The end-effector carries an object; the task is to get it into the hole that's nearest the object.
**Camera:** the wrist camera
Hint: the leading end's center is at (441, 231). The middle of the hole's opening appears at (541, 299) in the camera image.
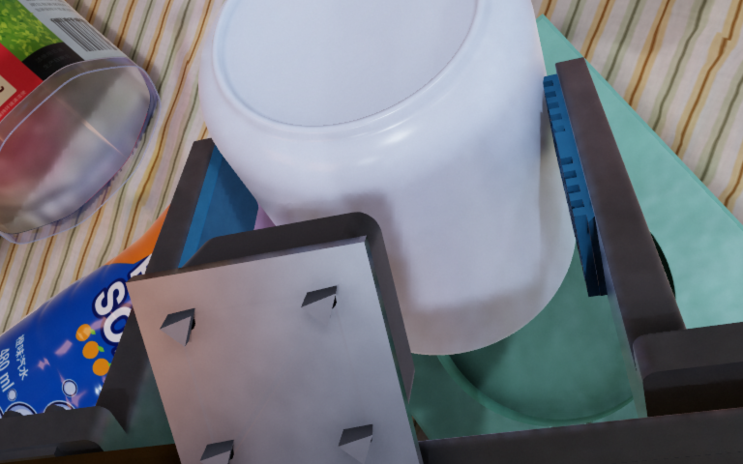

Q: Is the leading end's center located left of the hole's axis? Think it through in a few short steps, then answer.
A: Leading end at (441, 231), hole at (541, 299)
Gap along the axis ≈ 33.9 mm
Pushed straight in, it lands at (466, 235)
Its miss has a component of 73.3 px left
Scale that way ≈ 3.14 px/mm
Offset = 73.3 / 3.14 = 23.3 mm
=> yes
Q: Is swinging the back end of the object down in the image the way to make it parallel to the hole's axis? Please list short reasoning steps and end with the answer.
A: Leading end at (441, 231)
50 mm back along its center line: (399, 139)
If it were straight, that would be at (391, 224)
The difference has a component of 85.9 px up in the image
At about 4.11 px/mm, that's 85.9 / 4.11 = 20.9 mm
Its back end leans asin(20.9 / 50) = 25° that way, so its leading end points down in the image
=> yes
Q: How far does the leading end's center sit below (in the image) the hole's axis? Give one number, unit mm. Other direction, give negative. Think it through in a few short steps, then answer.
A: Leading end at (441, 231), hole at (541, 299)
Gap along the axis ≈ 33.9 mm
Pushed straight in, it lands at (466, 235)
Its miss has a component of 63.9 px up in the image
Scale that way ≈ 3.13 px/mm
Offset = 63.9 / 3.13 = 20.4 mm
=> -20.4
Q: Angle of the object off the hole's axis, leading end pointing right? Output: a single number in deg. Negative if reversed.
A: -1
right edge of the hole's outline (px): (676, 301)
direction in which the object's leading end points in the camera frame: [0.34, 0.52, 0.78]
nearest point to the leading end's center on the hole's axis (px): (525, 303)
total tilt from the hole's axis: 25 degrees
